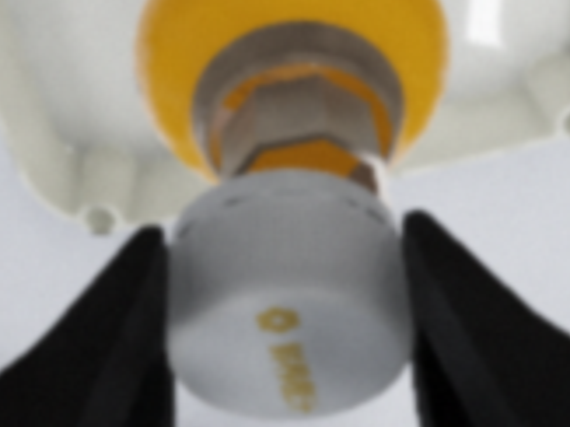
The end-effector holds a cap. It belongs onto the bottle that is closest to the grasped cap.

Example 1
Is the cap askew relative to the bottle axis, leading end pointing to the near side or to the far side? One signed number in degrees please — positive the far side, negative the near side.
-7

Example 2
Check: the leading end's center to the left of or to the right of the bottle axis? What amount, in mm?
3.7 mm left

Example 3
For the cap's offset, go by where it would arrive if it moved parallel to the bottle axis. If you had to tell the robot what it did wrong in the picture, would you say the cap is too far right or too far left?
I'd say it's too far left.

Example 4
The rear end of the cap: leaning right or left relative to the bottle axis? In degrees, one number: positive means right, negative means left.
-1

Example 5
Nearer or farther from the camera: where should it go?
farther

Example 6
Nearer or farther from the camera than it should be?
nearer
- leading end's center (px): (285, 248)
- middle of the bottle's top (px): (307, 202)
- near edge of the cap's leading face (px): (276, 167)
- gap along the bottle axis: 12.1 mm
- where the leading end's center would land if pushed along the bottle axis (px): (281, 194)
